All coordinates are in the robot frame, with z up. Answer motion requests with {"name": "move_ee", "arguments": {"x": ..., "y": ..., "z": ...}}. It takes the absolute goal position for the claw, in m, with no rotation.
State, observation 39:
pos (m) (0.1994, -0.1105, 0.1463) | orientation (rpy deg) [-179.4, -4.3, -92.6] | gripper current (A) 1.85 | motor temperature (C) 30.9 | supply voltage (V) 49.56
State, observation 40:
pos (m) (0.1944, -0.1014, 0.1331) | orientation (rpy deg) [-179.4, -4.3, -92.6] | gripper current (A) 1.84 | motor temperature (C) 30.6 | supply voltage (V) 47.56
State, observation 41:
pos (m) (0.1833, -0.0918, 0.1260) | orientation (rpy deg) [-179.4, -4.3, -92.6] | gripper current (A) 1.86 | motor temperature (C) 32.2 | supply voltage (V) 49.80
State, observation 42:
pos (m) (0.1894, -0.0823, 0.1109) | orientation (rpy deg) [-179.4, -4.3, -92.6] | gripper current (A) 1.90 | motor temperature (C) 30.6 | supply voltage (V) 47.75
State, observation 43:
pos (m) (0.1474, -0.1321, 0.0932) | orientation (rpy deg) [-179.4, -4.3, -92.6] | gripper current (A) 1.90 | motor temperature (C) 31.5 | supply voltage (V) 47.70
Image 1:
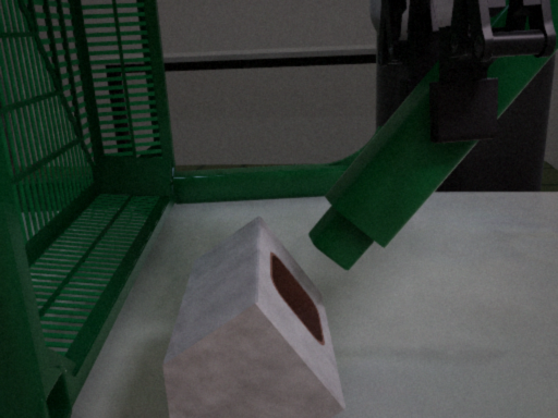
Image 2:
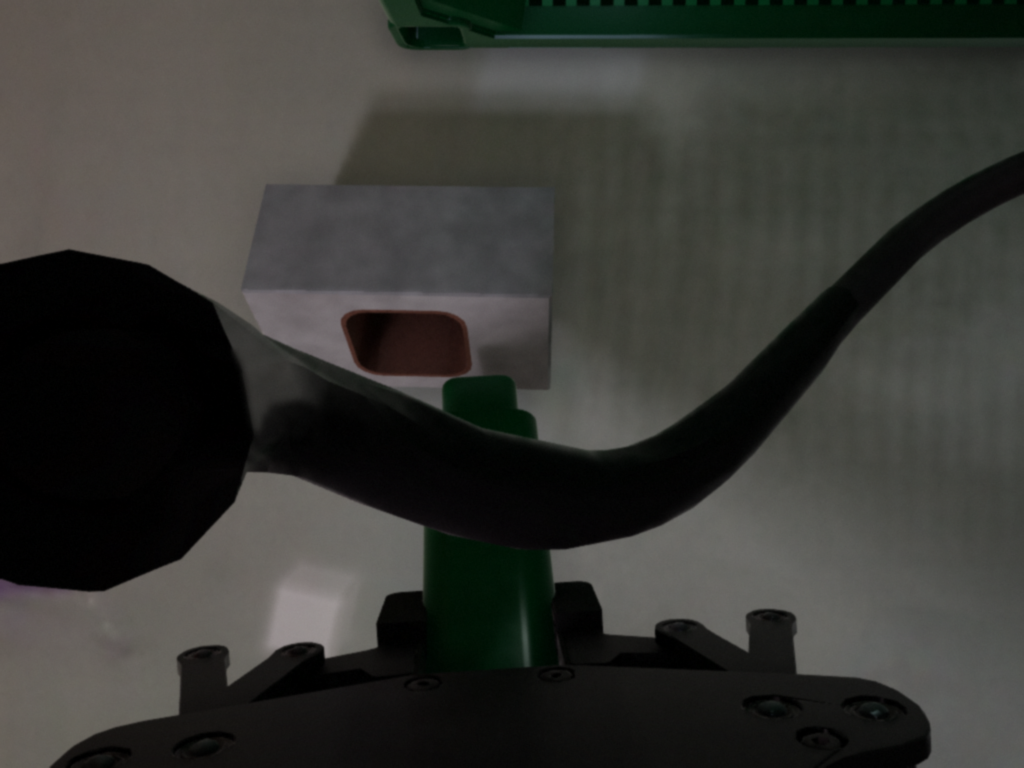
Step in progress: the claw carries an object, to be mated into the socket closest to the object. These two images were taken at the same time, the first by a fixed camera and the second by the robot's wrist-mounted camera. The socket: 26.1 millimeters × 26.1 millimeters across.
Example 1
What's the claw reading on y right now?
-0.1321 m
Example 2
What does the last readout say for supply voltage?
47.70 V
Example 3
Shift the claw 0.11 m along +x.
{"name": "move_ee", "arguments": {"x": 0.2574, "y": -0.1321, "z": 0.0932}}
